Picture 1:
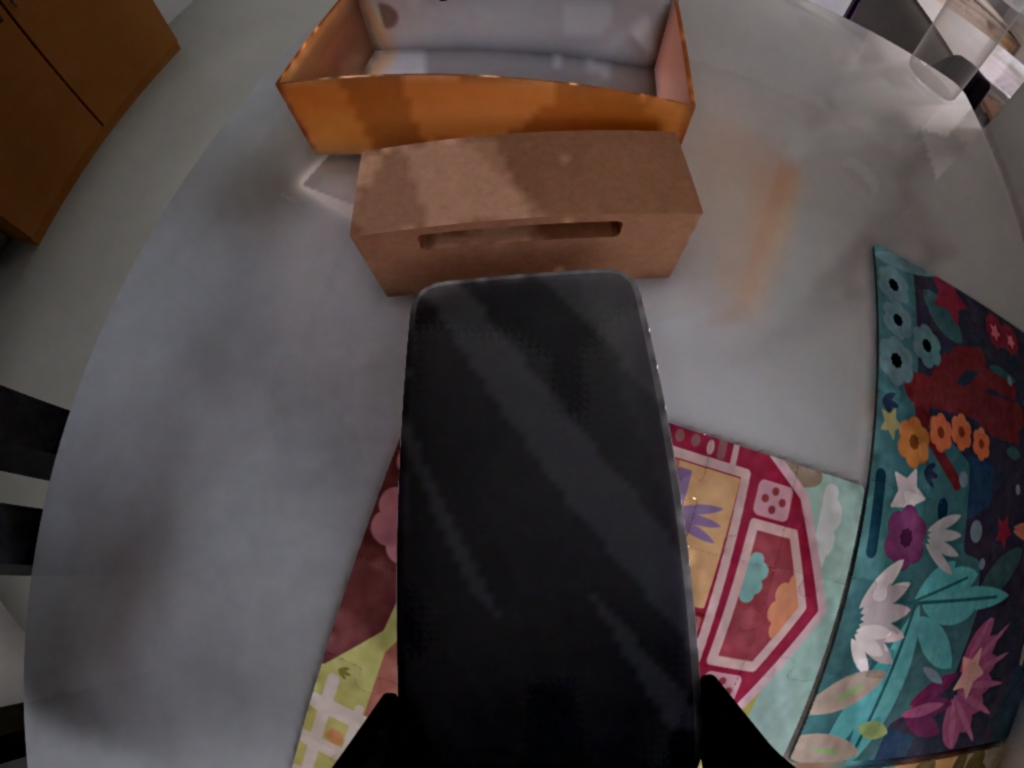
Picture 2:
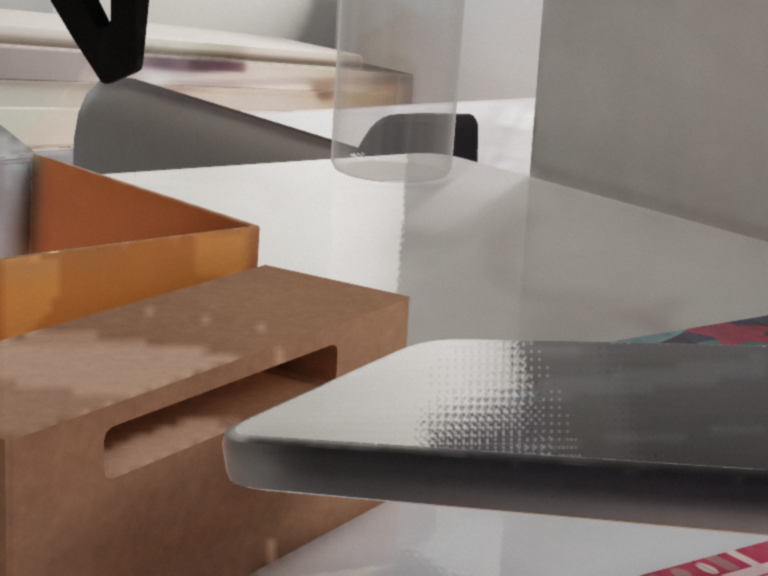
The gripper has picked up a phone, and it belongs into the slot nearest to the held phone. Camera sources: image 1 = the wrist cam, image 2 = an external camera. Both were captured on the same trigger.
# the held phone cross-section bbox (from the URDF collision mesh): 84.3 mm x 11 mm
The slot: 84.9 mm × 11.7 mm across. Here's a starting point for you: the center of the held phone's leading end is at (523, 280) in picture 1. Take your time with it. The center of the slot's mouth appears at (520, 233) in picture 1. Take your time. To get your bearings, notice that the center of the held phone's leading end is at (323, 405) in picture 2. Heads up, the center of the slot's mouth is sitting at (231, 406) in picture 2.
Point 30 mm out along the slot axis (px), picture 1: (525, 297)
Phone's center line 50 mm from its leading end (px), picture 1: (532, 401)
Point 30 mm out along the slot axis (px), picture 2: (337, 436)
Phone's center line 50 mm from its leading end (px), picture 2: (519, 415)
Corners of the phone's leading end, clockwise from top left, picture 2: (216, 429), (407, 343), (412, 384), (223, 477)
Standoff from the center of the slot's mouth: 26.1 mm
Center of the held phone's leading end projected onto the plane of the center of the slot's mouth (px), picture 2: (230, 380)
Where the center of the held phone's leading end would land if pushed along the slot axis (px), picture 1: (518, 224)
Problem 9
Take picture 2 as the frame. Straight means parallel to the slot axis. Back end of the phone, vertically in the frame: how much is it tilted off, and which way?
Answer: 9.7°, up
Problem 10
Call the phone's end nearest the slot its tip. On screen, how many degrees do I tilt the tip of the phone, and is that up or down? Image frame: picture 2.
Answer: 9.7°, up
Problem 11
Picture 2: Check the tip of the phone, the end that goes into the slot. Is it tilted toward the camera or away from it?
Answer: Away from it
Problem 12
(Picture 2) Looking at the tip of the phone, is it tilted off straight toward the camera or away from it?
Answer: Away
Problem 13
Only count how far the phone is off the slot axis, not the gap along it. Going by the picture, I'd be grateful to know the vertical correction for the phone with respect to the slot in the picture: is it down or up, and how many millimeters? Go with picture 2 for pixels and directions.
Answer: Down, 5.8 mm
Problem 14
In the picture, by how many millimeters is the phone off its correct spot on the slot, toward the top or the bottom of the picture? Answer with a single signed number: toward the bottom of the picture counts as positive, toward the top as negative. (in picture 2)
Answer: -5.8 mm
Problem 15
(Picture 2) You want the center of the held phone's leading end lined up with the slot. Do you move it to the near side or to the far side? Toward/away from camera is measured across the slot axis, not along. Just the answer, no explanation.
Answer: Far side
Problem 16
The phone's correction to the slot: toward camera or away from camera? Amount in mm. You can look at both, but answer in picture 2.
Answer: Away from camera, 2.9 mm.
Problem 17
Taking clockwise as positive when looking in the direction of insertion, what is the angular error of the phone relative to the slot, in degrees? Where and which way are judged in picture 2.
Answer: -1.8°
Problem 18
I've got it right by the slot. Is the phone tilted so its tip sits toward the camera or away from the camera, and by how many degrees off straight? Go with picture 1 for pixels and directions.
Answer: Tip away from the camera, 10.9°
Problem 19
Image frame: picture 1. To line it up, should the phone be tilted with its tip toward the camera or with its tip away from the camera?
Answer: Tilt it 10.9° with its tip toward the camera.
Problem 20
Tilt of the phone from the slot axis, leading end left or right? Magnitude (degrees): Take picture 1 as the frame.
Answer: Right, 0.4 degrees
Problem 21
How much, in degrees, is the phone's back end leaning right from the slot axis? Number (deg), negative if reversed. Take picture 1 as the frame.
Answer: -0.4
